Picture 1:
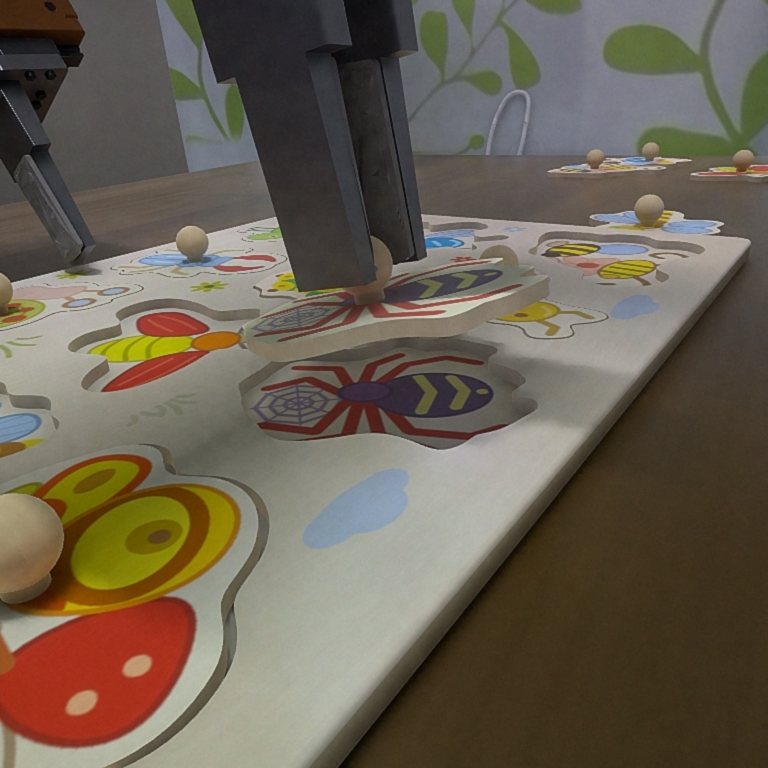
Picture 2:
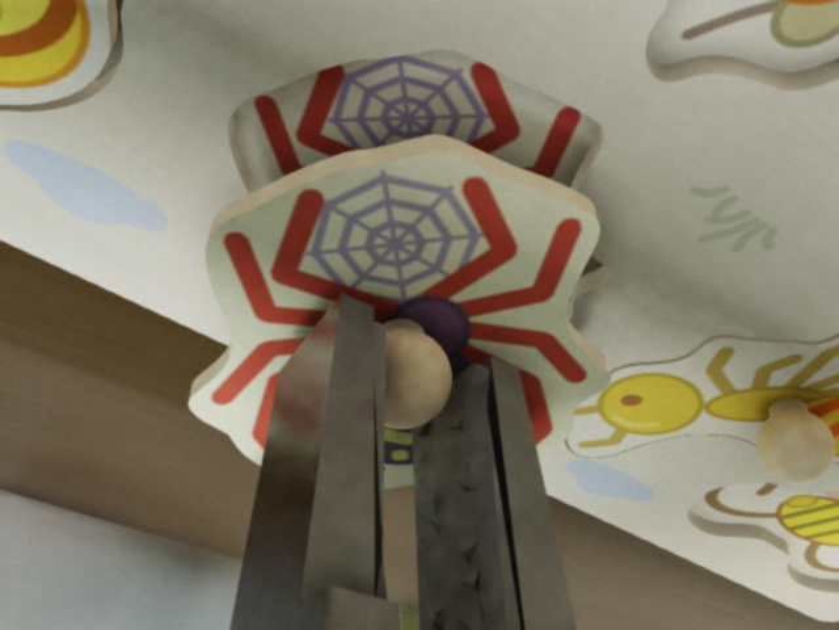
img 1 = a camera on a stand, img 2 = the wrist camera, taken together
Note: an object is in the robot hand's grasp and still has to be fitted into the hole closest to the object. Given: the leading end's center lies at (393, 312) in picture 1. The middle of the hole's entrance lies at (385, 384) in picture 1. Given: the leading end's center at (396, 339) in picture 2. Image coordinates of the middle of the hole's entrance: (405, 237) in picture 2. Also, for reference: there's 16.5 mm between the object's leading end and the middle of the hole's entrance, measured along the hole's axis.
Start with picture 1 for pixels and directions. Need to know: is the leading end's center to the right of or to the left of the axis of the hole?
Right

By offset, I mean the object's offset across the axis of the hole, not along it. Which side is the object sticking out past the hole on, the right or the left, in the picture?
right
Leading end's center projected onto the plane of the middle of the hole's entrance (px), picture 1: (396, 383)
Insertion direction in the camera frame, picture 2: [0.08, -0.80, 0.59]

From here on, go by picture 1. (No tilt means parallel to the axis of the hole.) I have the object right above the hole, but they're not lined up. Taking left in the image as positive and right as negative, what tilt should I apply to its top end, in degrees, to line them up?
-9°

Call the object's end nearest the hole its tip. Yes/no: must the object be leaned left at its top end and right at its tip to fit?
no
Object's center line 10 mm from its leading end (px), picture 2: (397, 395)
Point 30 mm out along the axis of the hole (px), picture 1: (378, 249)
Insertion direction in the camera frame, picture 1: [0.05, 0.91, 0.41]
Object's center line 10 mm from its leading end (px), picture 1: (382, 265)

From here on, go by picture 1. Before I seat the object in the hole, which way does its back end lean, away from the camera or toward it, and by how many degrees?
Away from the camera, by 6 degrees.

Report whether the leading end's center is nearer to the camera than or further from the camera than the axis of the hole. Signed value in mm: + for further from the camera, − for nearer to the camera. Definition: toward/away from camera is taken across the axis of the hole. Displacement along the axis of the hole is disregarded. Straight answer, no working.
0.3
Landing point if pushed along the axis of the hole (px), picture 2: (406, 248)
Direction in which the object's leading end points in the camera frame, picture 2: [-0.03, -0.70, 0.72]
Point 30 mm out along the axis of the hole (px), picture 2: (383, 415)
